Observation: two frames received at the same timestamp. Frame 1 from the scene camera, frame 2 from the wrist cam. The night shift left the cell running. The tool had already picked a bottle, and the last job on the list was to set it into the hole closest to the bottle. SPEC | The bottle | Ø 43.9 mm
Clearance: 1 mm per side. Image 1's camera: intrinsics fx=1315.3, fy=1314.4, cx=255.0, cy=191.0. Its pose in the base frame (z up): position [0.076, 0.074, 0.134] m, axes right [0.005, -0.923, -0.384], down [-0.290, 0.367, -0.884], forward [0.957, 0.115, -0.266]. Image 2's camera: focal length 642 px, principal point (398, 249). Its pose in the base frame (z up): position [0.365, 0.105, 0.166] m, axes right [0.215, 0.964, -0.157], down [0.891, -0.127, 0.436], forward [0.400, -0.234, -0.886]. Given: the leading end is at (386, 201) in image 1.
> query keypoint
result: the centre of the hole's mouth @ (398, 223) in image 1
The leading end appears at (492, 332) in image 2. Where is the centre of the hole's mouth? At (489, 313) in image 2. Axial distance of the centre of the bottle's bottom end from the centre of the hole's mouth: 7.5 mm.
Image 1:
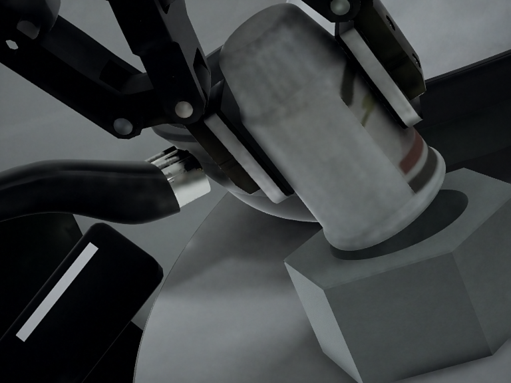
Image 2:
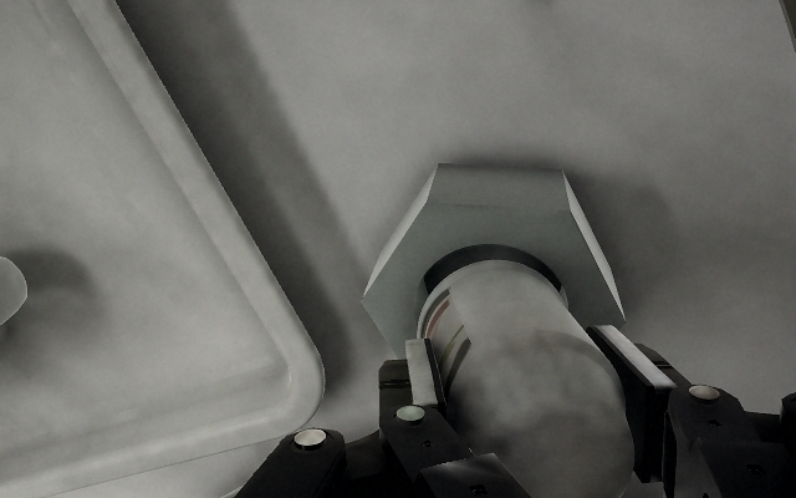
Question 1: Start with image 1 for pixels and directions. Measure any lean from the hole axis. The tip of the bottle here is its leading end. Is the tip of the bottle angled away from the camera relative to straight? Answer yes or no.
yes
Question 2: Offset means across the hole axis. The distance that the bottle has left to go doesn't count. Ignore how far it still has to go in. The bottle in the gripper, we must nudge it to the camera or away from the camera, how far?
To the camera, 1.9 mm.
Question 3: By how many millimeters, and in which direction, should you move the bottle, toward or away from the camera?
1.9 mm toward the camera
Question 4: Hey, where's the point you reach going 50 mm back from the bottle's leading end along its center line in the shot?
(294, 82)
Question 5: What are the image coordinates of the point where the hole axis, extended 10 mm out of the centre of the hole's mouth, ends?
(386, 195)
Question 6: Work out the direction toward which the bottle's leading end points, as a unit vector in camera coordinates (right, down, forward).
[0.59, 0.71, 0.39]
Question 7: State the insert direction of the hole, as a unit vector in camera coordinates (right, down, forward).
[0.38, 0.88, 0.27]
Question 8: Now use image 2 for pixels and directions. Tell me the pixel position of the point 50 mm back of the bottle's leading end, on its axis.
(535, 416)
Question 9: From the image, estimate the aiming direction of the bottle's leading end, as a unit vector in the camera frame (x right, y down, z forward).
[-0.04, -0.24, 0.97]
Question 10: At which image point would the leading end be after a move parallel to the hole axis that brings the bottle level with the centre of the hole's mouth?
(492, 318)
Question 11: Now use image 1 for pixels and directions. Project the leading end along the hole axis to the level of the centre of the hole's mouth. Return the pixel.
(395, 222)
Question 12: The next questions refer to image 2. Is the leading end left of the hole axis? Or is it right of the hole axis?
right
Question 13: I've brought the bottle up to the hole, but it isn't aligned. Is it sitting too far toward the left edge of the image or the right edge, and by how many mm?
The right edge, 1.0 mm
